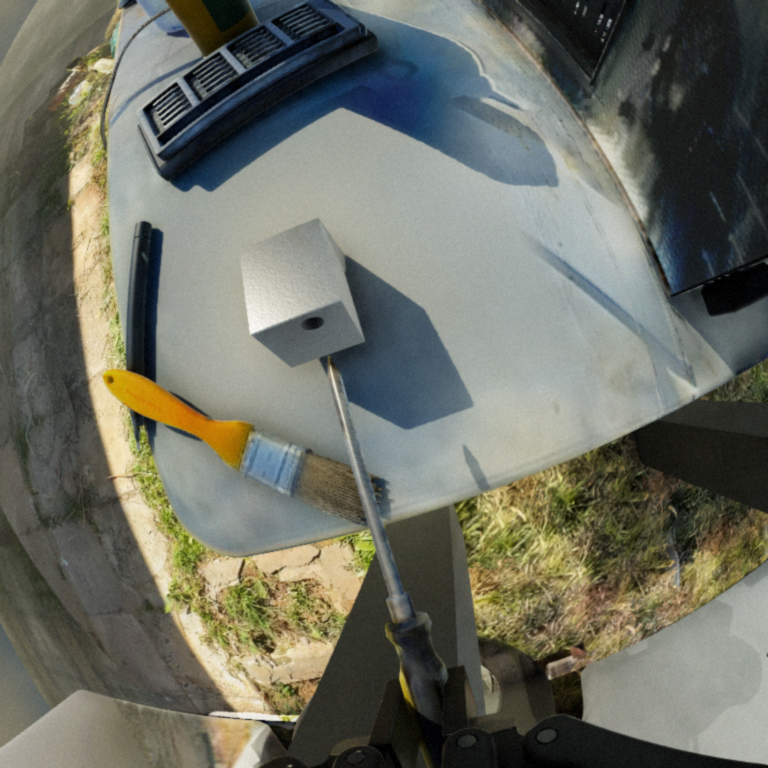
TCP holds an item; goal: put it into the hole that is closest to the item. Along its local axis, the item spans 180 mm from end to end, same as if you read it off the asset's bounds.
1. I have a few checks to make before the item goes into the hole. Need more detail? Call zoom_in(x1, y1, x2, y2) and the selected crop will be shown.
zoom_in(220, 230, 410, 420)
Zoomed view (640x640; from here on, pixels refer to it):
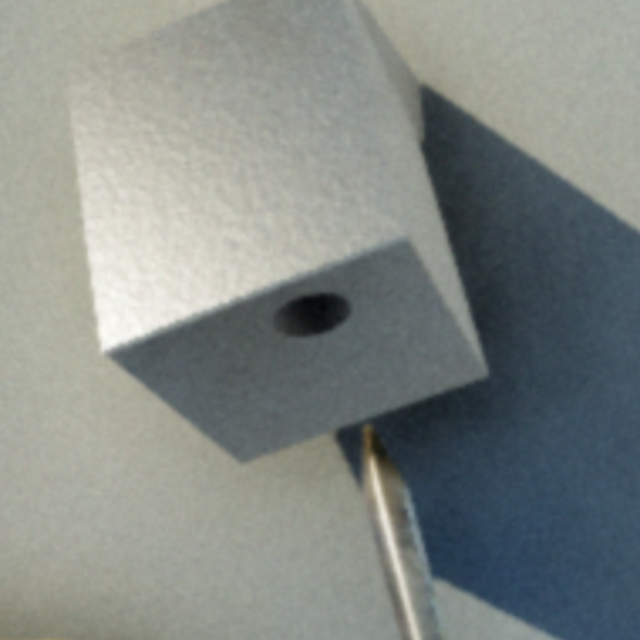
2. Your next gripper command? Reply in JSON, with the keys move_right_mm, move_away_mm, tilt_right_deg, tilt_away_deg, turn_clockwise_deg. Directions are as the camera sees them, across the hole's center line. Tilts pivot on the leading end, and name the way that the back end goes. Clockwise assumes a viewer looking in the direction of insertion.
{"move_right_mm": -3.1, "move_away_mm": 2.9, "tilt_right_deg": 1, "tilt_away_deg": -1, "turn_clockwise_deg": 0}
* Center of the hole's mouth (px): [311, 315]
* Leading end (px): [368, 426]
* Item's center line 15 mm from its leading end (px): [401, 558]
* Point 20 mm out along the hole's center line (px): [350, 475]
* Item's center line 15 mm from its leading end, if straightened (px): [402, 558]
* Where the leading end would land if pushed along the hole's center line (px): [335, 296]
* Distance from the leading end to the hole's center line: 4.3 mm
